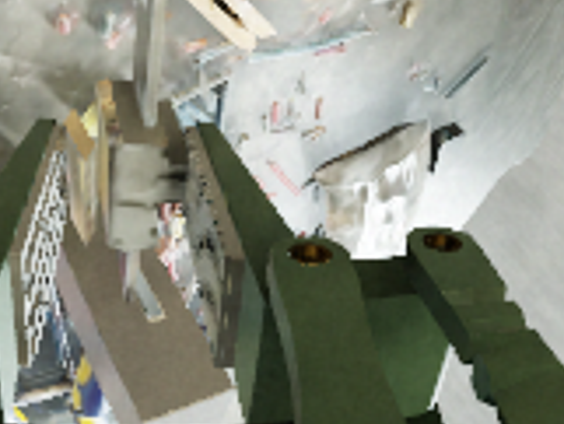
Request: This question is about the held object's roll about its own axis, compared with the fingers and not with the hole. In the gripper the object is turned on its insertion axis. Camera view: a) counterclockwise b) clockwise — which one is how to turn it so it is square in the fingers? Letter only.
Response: b
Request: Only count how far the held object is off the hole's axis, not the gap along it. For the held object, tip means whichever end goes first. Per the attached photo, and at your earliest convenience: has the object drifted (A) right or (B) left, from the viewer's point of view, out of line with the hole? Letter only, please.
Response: B
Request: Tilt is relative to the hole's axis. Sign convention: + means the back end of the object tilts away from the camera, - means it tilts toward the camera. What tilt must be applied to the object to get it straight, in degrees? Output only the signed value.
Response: -6
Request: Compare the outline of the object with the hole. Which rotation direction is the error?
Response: Clockwise
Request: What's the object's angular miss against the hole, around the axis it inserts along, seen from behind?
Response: 14 degrees clockwise
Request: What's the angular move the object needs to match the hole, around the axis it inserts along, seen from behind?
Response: 14 degrees counterclockwise
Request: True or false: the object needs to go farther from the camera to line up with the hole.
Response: True
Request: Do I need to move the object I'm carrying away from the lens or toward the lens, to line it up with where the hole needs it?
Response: I need to move it away from the lens.
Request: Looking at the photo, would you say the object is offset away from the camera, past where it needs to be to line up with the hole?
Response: No
